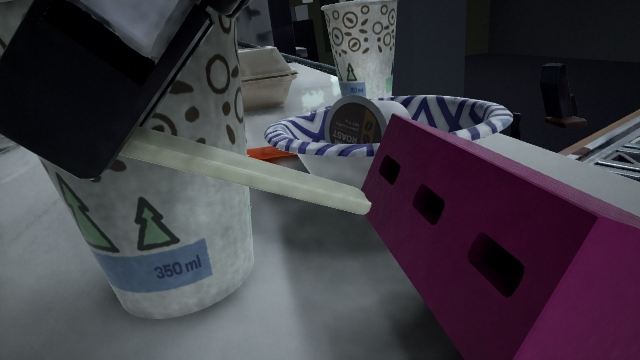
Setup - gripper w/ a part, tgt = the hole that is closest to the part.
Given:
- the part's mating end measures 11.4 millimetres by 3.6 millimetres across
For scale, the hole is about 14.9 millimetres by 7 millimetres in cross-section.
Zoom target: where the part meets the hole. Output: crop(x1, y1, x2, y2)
crop(150, 50, 460, 360)
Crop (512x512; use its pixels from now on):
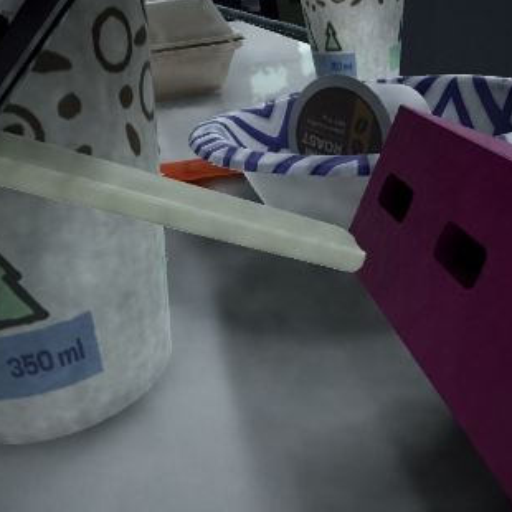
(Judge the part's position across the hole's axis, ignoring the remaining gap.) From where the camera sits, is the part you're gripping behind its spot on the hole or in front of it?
In front
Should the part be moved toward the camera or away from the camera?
away from the camera
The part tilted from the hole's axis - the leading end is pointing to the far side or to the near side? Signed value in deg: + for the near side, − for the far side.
0
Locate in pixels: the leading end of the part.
x=356, y=251
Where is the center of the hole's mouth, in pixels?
x=458, y=253
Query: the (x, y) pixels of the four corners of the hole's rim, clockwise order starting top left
x=447, y=217, x=490, y=252, x=470, y=294, x=430, y=254
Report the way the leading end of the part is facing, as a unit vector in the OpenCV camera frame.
[0.93, 0.26, 0.28]
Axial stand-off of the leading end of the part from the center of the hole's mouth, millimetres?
17.2 mm
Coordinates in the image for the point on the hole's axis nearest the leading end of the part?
x=362, y=225
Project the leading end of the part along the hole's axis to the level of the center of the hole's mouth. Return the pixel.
x=454, y=279
